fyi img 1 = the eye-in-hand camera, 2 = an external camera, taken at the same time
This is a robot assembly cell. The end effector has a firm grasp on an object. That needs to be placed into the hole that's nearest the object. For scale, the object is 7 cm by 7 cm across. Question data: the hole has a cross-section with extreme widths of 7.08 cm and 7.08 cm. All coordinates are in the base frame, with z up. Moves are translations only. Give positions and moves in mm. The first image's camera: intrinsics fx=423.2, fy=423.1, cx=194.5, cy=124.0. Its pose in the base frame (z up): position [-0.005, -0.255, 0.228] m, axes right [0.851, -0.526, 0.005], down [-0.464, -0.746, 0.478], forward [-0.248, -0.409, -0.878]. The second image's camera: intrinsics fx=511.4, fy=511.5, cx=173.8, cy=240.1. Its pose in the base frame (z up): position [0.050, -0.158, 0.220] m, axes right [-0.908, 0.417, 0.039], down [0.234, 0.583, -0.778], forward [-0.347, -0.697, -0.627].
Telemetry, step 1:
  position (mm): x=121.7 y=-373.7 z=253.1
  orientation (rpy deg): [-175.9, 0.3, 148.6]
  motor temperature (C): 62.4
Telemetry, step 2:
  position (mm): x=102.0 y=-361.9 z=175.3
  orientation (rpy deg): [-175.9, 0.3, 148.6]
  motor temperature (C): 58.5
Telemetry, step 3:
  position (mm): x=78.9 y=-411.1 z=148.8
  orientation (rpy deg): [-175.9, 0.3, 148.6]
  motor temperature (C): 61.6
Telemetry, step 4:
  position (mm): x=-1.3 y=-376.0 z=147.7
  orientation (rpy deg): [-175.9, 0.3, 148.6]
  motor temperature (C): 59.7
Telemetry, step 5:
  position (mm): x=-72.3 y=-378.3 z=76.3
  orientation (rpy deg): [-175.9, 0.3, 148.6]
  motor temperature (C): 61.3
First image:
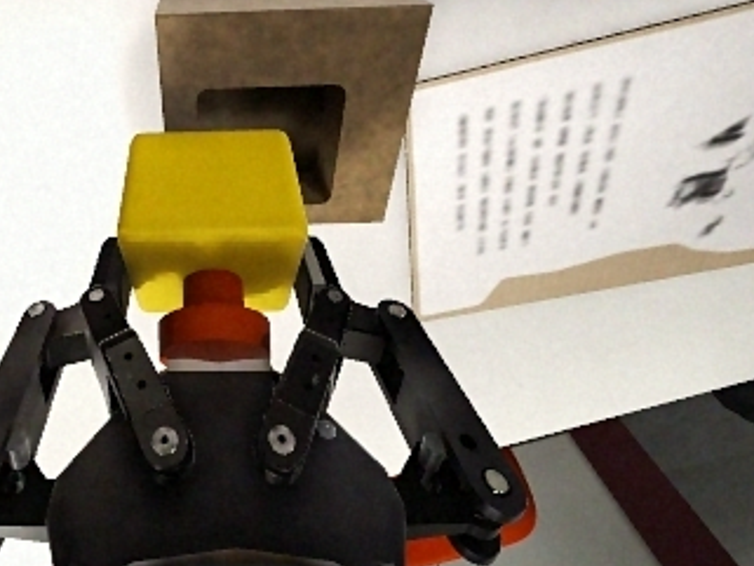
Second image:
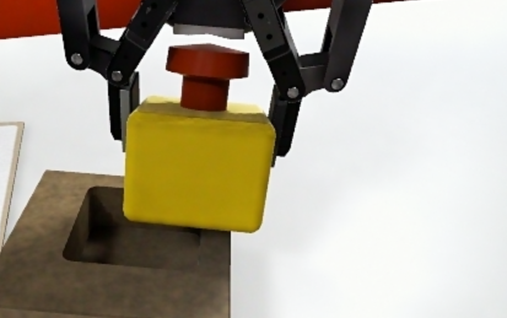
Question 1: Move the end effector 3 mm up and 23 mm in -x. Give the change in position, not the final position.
x=-23.0 y=0.0 z=3.0
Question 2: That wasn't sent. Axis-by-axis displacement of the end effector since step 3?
x=-151.2 y=32.8 z=-72.5
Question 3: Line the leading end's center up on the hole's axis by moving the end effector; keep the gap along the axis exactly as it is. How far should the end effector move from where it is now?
x=29.6 y=-8.5 z=0.0
